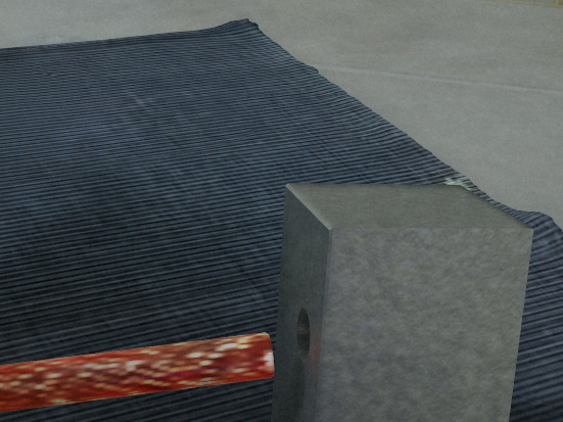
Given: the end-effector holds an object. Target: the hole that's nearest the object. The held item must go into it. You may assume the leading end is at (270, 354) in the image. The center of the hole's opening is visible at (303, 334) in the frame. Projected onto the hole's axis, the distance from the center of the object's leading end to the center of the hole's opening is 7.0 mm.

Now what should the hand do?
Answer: Swing the object's back end 6° up in the image and 5° toward the camera, pivoting on its leading end. Shift the object 3.7 mm up in the image and 2.4 mm away from the camera. Then slide it straight in.
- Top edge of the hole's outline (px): (302, 307)
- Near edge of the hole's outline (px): (310, 334)
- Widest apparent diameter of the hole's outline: 55 px
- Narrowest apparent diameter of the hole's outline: 13 px
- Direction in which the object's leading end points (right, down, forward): [0.99, -0.12, 0.10]
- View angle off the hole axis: 76°
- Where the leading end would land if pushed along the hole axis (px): (306, 354)
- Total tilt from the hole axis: 8°
